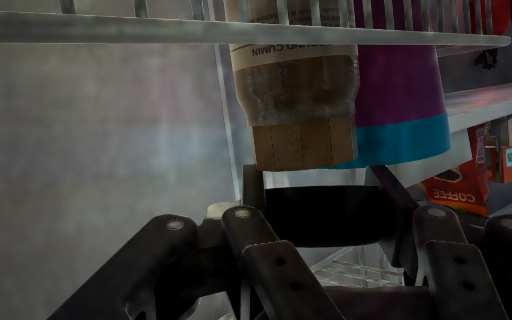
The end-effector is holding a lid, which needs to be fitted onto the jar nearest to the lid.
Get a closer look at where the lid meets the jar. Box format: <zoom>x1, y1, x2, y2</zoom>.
<zoom>190, 90, 390, 290</zoom>
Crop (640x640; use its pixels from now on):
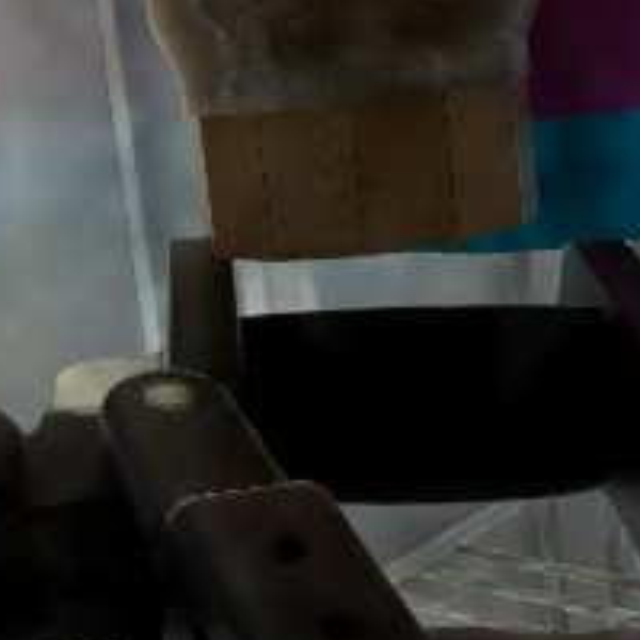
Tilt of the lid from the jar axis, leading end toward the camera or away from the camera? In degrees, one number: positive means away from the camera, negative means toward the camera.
15
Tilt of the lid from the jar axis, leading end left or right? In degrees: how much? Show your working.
Leading end at [407, 315]
10 mm back along its center line: [410, 403]
If it were straight, that would be at [415, 399]
The difference has a component of 5.7 px left
At about 8.76 px/mm, that's 5.7 / 8.76 = 0.7 mm
Its back end leans asin(0.7 / 10) = 4° that way, so its leading end points right
=> 4 degrees right
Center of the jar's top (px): [371, 231]
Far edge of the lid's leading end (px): [403, 322]
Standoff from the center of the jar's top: 10.1 mm
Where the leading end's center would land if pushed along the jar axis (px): [397, 229]
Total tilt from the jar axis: 15 degrees
